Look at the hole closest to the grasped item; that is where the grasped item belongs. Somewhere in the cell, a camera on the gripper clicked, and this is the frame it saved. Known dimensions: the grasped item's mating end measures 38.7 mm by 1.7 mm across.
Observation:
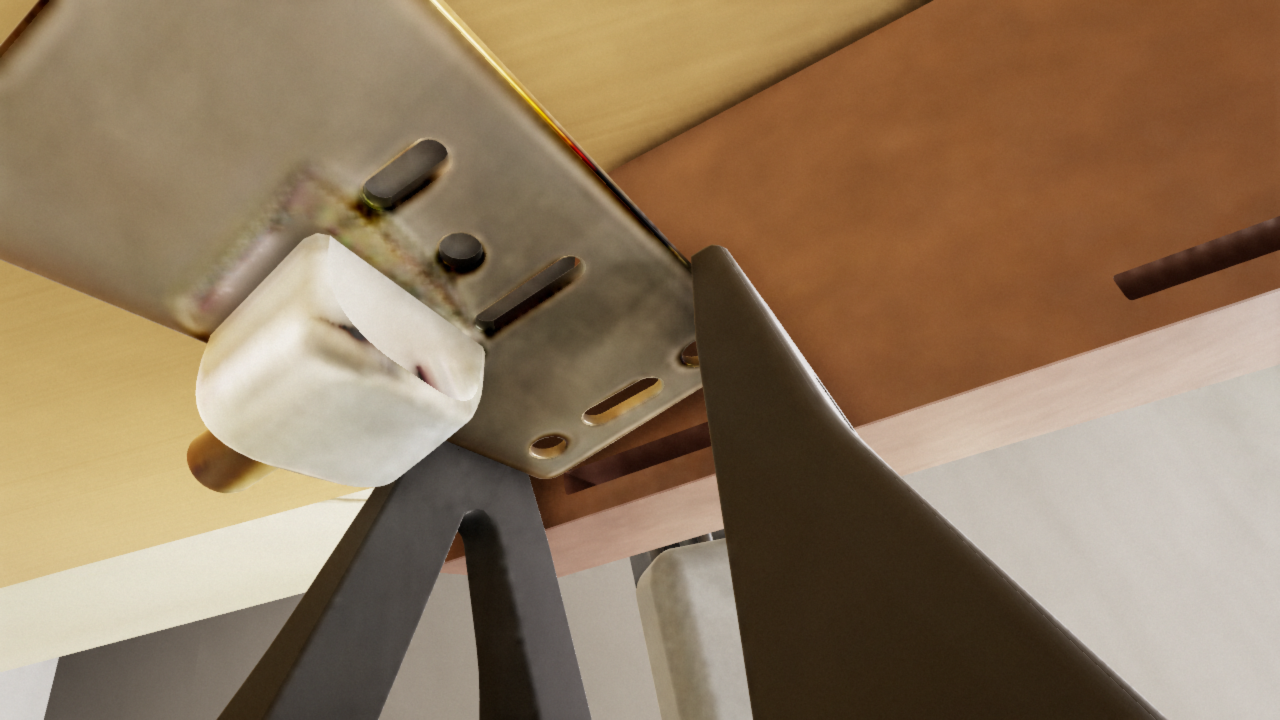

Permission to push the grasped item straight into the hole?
No. Tilt the grasped item's tail end 8 degrees to the right and 6 degrees toward the bottom of the picture, pivoting on its leading end. Roll it 8 degrees clockwise, as seen from its tail end. Shift the grasped item 1 mm to the right and 2 mm toward the bottom of the picture. Then guide it straight in.
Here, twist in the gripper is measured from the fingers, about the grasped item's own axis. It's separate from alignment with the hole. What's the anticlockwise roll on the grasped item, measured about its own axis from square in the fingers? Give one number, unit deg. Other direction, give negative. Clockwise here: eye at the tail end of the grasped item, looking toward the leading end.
6
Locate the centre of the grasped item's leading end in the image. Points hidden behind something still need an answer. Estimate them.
(646, 419)
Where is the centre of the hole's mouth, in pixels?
(678, 444)
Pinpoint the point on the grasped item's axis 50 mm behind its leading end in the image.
(308, 196)
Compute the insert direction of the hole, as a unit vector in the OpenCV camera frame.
[0.43, 0.36, 0.83]
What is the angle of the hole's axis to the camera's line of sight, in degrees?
26 degrees
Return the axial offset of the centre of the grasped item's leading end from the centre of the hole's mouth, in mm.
8 mm
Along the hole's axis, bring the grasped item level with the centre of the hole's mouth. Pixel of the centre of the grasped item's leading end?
(669, 434)
